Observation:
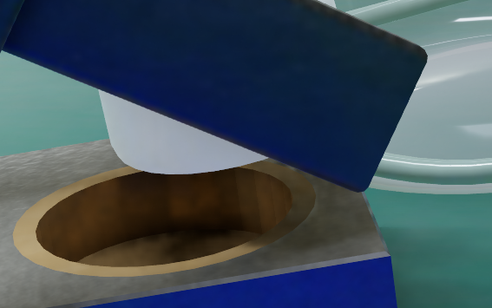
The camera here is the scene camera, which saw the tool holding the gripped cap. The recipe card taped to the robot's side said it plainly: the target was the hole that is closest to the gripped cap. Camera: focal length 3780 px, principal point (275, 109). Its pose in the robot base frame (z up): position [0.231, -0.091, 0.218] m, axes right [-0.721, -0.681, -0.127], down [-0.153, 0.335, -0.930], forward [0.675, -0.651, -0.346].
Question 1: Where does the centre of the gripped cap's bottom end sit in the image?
(235, 119)
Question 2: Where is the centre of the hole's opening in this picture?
(164, 214)
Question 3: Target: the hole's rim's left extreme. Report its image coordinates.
(35, 233)
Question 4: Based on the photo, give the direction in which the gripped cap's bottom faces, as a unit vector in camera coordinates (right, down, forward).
[0.23, 0.90, 0.36]
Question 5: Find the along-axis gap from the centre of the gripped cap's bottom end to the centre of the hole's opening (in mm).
12 mm
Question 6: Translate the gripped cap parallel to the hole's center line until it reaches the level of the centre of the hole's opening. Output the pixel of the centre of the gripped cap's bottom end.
(246, 196)
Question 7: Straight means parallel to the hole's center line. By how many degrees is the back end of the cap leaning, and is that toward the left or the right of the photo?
6°, toward the left.
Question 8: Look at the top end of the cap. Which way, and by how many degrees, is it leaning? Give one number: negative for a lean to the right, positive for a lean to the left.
+6°
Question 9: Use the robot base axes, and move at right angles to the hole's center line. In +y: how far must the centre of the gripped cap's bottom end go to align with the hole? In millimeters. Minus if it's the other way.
10
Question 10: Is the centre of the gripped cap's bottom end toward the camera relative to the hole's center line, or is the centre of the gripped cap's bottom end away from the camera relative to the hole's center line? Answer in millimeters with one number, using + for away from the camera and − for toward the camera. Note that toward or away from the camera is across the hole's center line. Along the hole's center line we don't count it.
2
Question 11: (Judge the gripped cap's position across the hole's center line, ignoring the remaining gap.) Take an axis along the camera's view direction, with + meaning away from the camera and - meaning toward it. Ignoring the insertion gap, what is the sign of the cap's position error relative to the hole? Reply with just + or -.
+
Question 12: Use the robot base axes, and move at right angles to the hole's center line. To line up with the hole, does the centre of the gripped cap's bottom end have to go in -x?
no
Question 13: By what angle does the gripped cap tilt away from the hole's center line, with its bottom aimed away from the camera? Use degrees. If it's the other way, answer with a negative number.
1
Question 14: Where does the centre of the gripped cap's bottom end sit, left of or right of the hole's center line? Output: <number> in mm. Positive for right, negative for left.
12
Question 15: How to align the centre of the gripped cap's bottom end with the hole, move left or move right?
left
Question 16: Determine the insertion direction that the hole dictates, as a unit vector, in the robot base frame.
[0.00, 0.00, -1.00]
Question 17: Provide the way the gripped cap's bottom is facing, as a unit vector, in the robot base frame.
[-0.06, -0.09, -0.99]
